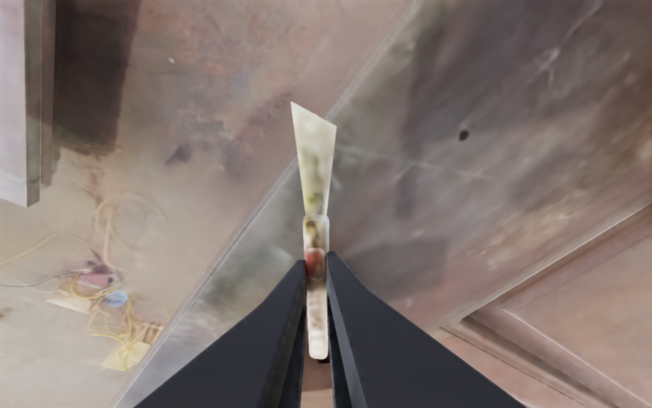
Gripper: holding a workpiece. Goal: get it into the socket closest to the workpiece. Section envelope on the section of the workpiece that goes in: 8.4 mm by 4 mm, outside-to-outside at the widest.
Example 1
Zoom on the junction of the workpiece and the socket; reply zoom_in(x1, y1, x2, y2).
zoom_in(270, 288, 390, 408)
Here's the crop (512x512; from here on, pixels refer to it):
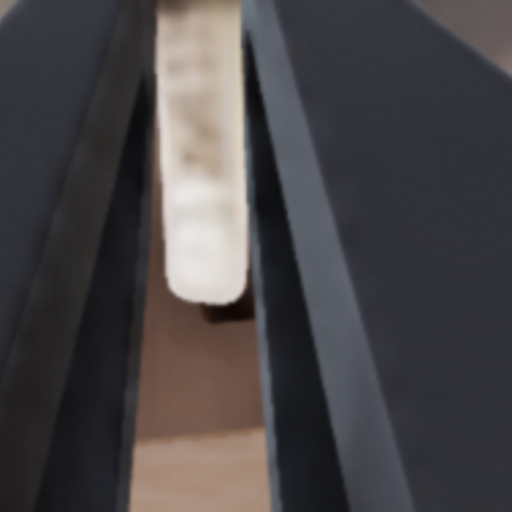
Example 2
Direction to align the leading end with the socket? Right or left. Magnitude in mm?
Right, 3.5 mm
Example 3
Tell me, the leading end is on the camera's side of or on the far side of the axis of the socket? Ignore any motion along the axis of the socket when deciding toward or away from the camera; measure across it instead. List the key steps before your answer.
Leading end at [207, 288], socket at [241, 296]
Gap along the axis ≈ 19.3 mm
Pushed straight in, it lands at [231, 377]
Its miss has a component of 73.2 px towards the camera
Scale that way ≈ 8.76 px/mm
Offset = 73.2 / 8.76 = 8.4 mm
=> Camera's side
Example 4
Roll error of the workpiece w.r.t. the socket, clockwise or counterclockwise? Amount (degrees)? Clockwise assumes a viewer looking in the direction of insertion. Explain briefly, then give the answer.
Across its leading end, its midline runs from [173, 285] to [241, 292]
Matched to the socket, that would run from [172, 290] to [241, 287]
So it's rolled about 8° clockwise
=> Clockwise, 8 deg
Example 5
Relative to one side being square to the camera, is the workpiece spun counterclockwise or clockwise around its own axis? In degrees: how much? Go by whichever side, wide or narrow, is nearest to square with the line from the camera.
Clockwise, 9 deg
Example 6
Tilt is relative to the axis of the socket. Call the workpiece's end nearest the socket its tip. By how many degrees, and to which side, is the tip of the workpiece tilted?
8° to the left
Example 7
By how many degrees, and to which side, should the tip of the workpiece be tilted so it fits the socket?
8° to the right
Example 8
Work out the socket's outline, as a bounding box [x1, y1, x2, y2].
[200, 269, 282, 323]
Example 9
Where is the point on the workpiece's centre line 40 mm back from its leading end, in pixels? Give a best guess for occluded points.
[201, 24]
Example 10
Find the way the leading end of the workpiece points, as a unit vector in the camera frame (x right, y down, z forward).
[0.00, 0.88, 0.48]
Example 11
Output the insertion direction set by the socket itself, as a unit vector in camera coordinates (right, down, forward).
[0.13, 0.84, 0.52]
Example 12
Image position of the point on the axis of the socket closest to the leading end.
[219, 206]
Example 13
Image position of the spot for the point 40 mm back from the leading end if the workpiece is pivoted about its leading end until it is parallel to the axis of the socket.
[140, 45]
